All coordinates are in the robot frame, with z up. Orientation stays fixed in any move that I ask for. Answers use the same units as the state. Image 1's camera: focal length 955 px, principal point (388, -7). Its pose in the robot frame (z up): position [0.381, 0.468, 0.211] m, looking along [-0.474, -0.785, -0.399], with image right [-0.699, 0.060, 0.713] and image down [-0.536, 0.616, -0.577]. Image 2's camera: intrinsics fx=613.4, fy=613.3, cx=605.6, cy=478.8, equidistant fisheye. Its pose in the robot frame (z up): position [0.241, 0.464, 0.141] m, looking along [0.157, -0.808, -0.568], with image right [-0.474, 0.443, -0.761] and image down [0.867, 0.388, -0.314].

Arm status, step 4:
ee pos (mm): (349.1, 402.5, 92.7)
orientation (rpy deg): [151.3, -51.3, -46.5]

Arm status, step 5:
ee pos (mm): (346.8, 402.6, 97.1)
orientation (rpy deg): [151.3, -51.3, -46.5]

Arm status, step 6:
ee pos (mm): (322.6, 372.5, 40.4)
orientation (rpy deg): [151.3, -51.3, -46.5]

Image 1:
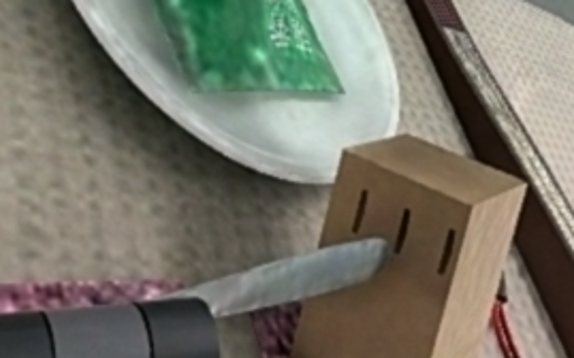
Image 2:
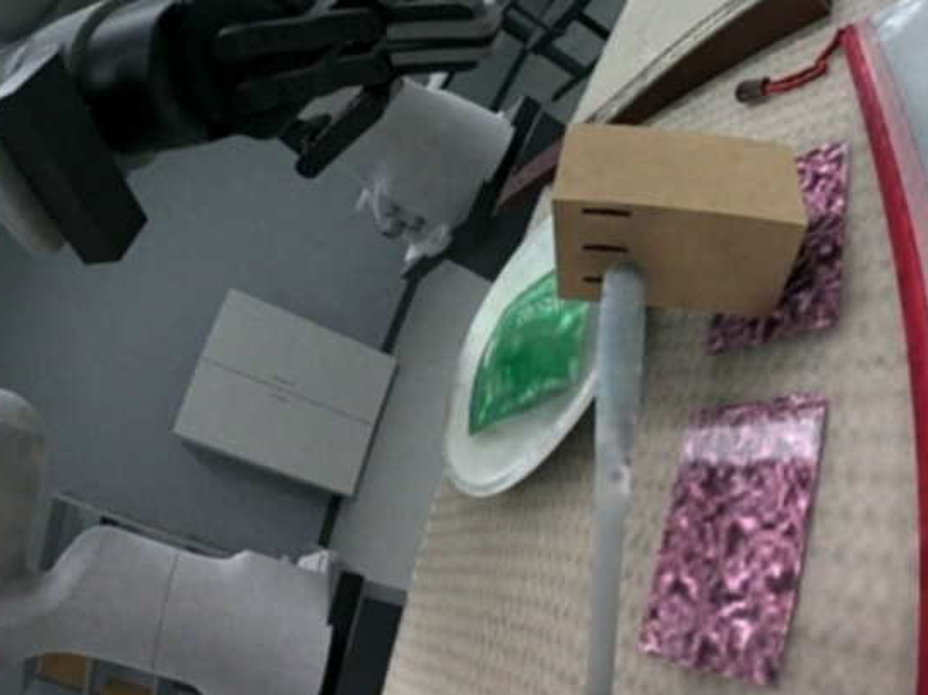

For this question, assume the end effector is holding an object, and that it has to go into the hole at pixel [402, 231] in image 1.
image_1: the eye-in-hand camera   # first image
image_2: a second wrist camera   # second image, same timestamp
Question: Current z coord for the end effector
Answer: 40.4 mm
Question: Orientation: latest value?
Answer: [151.3, -51.3, -46.5]
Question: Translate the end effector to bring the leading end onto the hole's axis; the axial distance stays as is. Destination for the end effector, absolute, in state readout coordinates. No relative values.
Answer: (325.0, 369.7, 45.8)
